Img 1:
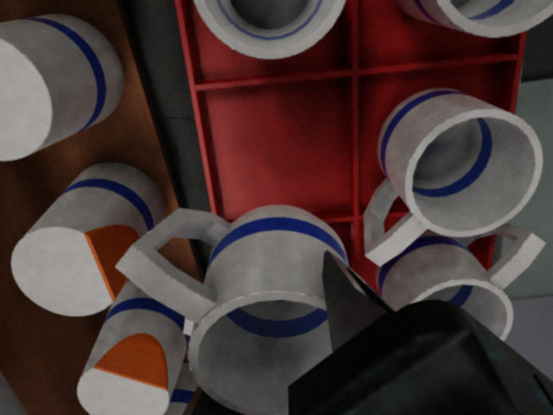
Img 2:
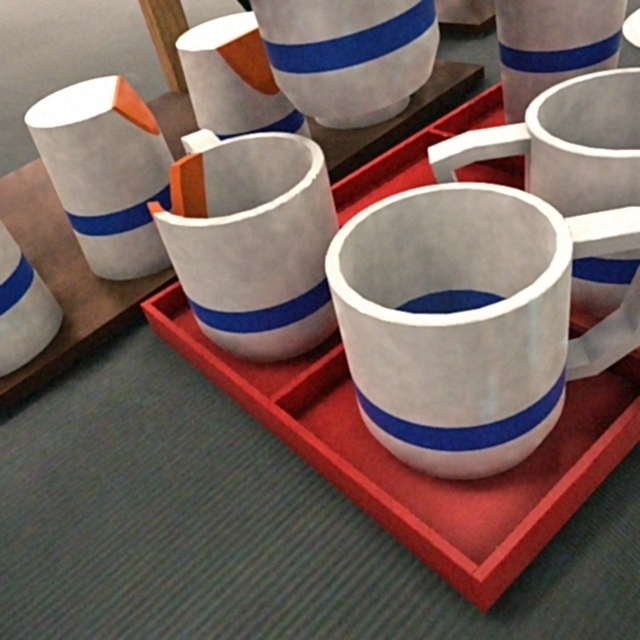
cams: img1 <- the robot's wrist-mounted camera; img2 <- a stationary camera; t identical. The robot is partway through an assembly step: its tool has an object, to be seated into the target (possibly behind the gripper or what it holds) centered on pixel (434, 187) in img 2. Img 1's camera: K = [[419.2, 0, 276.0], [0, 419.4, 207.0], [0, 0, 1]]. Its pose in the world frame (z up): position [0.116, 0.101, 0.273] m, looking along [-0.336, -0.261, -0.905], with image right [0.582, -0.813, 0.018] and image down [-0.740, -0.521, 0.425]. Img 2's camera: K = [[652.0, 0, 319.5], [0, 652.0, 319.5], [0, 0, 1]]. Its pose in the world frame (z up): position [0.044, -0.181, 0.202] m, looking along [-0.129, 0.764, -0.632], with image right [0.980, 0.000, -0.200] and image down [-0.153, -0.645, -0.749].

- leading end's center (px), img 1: [278, 253]
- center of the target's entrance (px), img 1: [280, 157]
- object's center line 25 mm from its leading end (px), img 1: [278, 291]
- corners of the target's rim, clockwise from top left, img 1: [195, 90], [352, 75], [354, 216], [218, 228]
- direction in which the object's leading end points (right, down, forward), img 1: [0.00, -0.48, 0.88]
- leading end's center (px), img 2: [361, 84]
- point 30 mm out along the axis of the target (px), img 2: [427, 118]
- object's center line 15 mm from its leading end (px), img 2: [351, 40]
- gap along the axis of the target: 53 mm
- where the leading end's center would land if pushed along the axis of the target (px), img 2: [383, 214]
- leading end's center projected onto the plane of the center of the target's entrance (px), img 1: [276, 202]

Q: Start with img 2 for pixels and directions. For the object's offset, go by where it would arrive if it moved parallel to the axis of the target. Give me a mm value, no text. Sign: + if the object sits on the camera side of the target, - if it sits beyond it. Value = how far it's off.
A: 14

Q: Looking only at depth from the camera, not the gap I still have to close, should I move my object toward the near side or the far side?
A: Toward the far side.

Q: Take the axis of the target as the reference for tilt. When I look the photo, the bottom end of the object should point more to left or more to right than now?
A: left

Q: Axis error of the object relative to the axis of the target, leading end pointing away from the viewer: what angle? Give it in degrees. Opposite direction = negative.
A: +1

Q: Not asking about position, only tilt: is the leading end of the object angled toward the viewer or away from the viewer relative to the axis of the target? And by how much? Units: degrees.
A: 1° away
